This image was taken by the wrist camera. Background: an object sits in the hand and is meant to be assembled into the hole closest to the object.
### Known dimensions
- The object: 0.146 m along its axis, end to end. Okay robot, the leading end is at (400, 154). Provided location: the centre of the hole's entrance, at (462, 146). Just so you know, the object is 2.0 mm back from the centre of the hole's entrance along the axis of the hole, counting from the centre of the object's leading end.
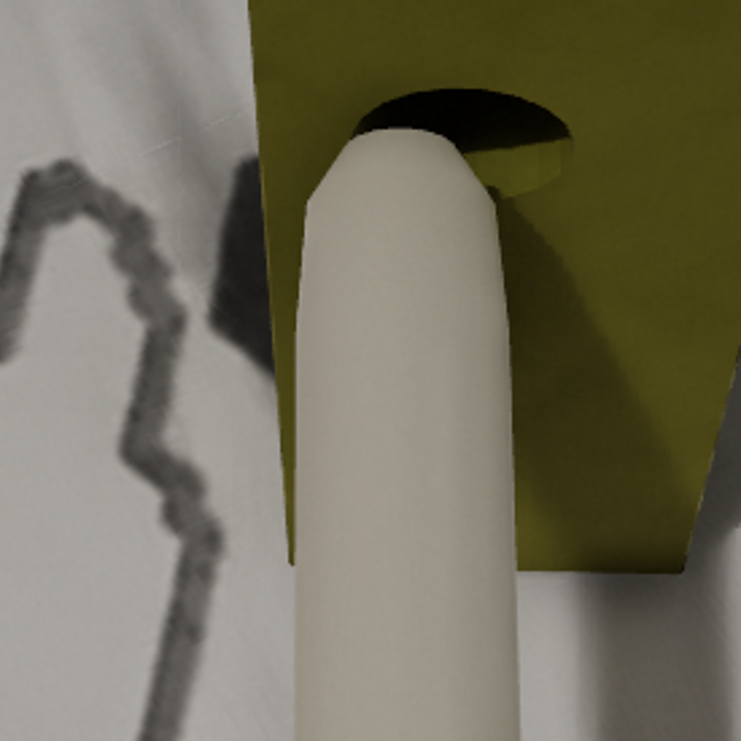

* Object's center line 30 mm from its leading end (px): (406, 603)
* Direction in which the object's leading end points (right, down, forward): [-0.03, -0.92, 0.38]
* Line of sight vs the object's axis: 52.7 degrees
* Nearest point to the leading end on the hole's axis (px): (462, 173)
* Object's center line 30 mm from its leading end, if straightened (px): (392, 603)
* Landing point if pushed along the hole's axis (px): (400, 127)
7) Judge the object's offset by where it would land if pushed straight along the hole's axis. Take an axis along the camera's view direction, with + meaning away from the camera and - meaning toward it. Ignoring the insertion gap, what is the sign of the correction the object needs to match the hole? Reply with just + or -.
+
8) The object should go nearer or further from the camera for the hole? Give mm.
Further, 1.7 mm.
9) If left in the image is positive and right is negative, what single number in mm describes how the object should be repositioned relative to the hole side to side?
-3.8 mm
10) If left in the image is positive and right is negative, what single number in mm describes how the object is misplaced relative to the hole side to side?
+3.8 mm
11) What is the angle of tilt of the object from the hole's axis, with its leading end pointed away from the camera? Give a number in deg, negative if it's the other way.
-0.1
